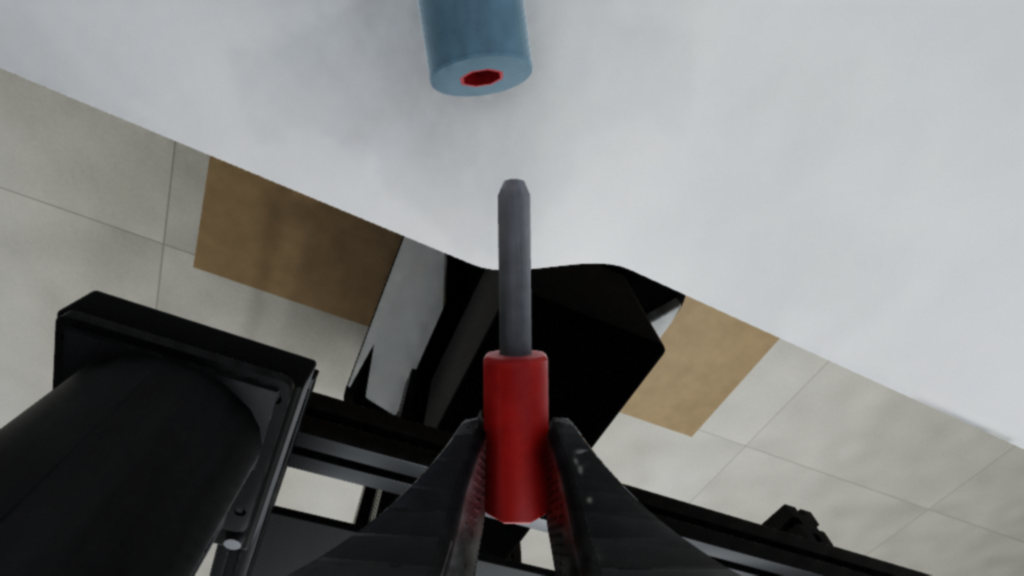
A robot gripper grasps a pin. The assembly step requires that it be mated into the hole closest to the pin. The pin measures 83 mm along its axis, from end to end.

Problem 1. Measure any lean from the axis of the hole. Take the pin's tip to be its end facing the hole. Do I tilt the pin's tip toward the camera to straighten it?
Yes.
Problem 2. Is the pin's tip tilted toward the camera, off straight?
No.
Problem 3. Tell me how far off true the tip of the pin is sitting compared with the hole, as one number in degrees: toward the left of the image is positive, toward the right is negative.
-8°
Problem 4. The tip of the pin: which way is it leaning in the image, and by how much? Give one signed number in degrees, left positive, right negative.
-8°
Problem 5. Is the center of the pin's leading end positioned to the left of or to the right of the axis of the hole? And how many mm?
Right, 4.3 mm
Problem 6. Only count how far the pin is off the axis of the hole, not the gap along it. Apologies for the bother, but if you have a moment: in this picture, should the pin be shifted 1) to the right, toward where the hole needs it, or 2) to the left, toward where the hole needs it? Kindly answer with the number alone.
2
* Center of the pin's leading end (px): (514, 180)
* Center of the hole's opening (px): (481, 78)
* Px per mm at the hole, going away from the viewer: 1.5
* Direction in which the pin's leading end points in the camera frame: [-0.01, -1.00, -0.03]
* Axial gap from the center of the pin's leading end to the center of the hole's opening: 25.4 mm
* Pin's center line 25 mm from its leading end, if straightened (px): (527, 279)
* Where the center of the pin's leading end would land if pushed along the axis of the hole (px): (499, 75)
